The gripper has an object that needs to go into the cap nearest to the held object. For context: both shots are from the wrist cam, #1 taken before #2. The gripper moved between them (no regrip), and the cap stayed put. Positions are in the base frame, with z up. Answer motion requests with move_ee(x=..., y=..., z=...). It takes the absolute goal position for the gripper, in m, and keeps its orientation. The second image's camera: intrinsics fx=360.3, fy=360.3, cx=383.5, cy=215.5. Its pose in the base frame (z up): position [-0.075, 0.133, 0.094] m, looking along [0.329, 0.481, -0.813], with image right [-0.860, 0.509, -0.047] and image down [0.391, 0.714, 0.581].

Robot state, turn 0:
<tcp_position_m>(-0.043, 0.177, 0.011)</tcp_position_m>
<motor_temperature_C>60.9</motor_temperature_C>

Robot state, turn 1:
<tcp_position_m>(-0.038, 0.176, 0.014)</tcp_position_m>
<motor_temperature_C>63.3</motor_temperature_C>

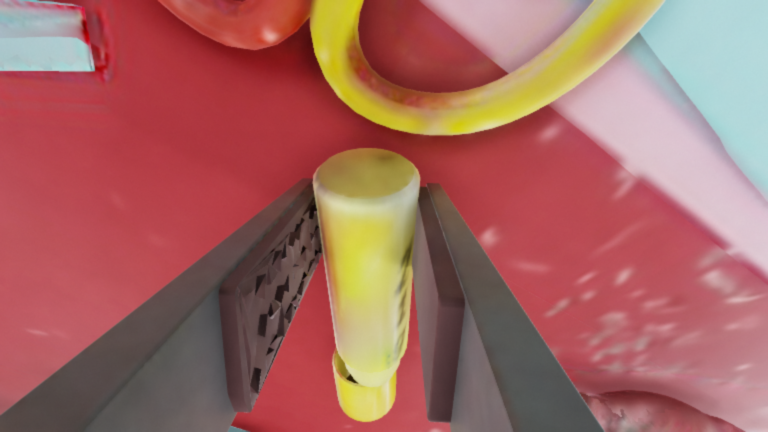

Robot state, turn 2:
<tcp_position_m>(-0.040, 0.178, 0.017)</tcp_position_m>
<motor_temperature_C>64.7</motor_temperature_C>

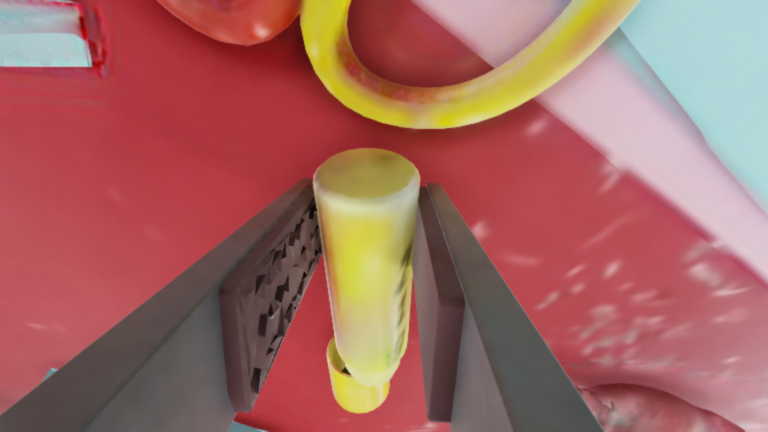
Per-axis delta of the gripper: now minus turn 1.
(-0.002, 0.002, 0.003)
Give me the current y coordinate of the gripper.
0.178
